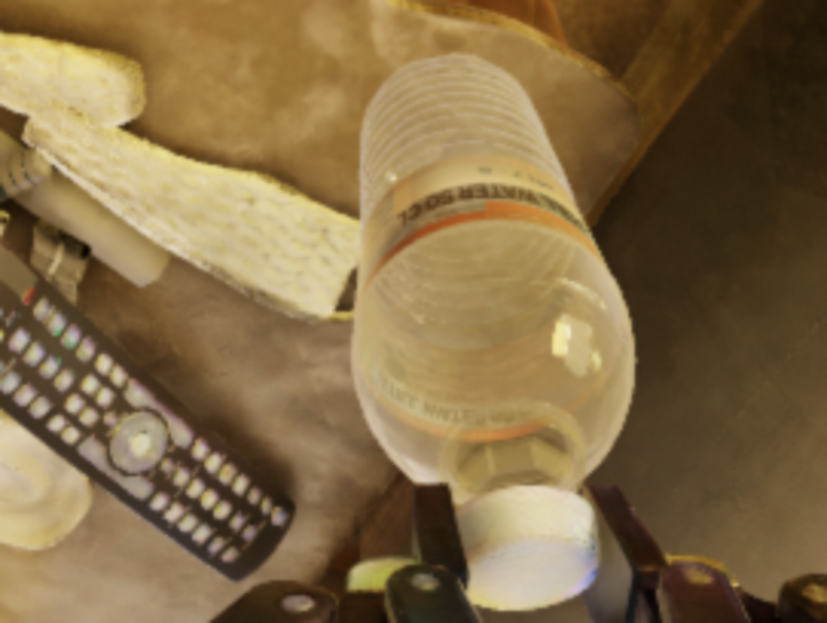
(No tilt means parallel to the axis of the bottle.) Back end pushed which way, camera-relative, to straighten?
Toward the camera.

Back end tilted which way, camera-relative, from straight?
Away from the camera.

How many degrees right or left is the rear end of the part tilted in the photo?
2° left.

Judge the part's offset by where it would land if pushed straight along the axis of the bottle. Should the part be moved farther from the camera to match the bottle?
No

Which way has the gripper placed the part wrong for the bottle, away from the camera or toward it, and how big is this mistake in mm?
Away from the camera, 1.6 mm.
